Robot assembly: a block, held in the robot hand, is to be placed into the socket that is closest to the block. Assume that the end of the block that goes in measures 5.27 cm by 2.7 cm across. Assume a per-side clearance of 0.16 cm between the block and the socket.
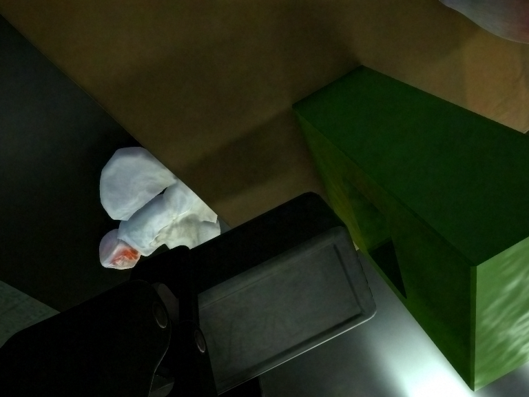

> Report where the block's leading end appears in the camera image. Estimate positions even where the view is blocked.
[350, 251]

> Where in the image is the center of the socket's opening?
[375, 239]

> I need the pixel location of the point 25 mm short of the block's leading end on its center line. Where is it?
[291, 281]

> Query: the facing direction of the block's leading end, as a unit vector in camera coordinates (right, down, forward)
[0.89, -0.45, 0.01]

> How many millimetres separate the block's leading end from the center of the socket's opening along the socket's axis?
12 mm

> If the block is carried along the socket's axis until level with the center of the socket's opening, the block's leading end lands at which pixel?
[376, 236]

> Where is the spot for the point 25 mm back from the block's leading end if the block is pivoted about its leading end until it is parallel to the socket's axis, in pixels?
[293, 284]

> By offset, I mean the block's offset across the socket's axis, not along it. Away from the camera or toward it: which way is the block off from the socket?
toward

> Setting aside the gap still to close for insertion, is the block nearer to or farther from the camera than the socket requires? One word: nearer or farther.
nearer

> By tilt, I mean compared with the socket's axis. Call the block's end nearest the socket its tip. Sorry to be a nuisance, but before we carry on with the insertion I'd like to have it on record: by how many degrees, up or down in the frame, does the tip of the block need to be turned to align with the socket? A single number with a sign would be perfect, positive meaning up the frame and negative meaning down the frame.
+3°

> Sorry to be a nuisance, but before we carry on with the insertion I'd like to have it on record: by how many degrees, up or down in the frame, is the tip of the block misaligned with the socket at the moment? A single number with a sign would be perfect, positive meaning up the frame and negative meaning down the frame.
-3°

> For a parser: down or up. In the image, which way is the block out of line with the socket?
up

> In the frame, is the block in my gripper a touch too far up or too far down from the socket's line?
up

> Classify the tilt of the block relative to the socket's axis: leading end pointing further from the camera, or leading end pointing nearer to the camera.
further

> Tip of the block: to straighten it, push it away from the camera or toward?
Toward

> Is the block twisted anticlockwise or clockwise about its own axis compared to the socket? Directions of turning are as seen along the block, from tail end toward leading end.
anticlockwise

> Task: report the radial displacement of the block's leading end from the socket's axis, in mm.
5
